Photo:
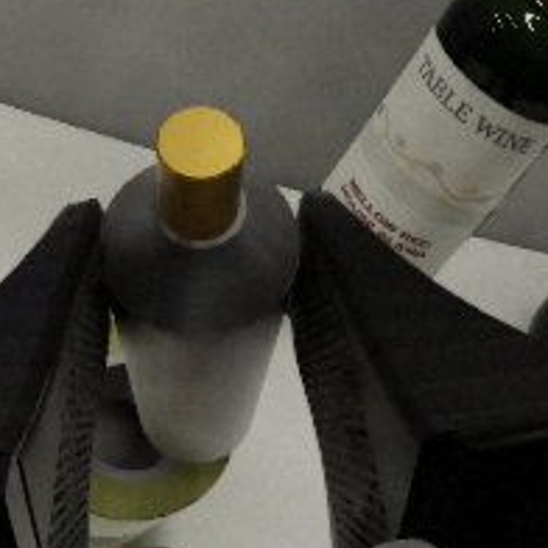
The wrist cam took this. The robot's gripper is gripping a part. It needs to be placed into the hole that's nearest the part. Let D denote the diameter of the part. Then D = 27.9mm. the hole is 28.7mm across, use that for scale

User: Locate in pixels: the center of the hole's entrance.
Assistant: (131, 416)
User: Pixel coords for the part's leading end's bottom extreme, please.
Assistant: (197, 463)
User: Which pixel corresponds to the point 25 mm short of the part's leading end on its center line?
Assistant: (197, 383)
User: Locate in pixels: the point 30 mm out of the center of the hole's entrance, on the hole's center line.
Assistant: (150, 386)
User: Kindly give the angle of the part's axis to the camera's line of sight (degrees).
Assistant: 13.7
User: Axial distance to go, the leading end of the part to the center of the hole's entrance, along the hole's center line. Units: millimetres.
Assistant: Unclear at this size: probably 0 to 8 mm. A closer look would settle it.
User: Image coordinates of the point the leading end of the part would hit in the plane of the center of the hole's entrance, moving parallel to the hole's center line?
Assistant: (192, 414)
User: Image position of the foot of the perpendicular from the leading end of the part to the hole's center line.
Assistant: (134, 411)
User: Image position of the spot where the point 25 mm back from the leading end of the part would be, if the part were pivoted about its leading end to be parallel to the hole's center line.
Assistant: (221, 384)
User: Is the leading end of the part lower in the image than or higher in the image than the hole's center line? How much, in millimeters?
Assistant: 1 mm higher
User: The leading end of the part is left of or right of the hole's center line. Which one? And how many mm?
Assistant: 16 mm right
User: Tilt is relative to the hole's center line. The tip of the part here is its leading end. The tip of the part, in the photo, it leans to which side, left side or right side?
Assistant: right
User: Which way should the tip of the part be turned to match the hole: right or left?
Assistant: Left
